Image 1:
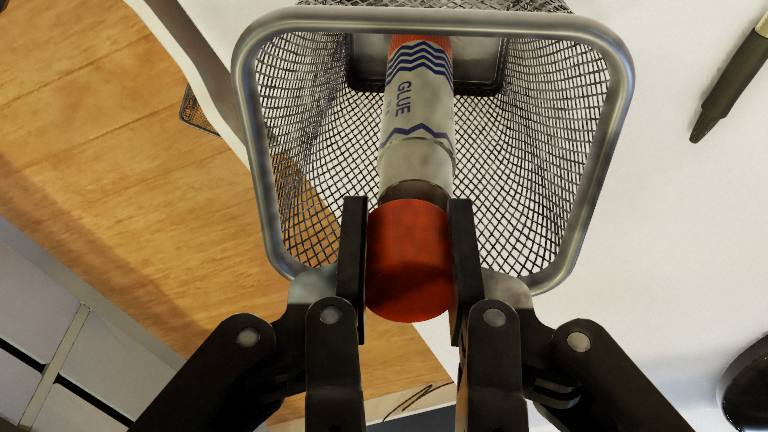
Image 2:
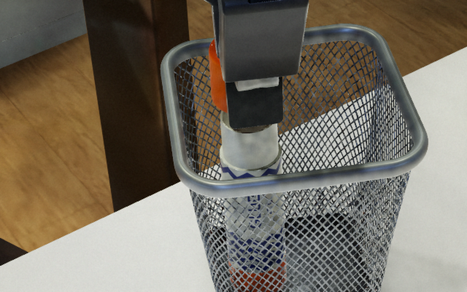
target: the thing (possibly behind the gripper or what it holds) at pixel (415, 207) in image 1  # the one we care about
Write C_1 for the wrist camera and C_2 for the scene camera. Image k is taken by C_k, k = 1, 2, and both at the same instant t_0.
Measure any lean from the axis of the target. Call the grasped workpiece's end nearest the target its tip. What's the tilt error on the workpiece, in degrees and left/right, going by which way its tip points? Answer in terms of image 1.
3° left

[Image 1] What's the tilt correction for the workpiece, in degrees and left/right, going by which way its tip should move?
3° right

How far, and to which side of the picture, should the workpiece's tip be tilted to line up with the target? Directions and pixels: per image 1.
3° to the right

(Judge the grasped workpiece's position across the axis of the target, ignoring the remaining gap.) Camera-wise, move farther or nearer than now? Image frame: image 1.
Nearer

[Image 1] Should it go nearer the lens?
Yes

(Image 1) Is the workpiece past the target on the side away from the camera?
Yes

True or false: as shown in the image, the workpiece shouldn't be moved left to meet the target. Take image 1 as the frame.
True

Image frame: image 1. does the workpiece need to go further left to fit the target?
no

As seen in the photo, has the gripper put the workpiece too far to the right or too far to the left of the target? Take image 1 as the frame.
It has put it too far to the left.
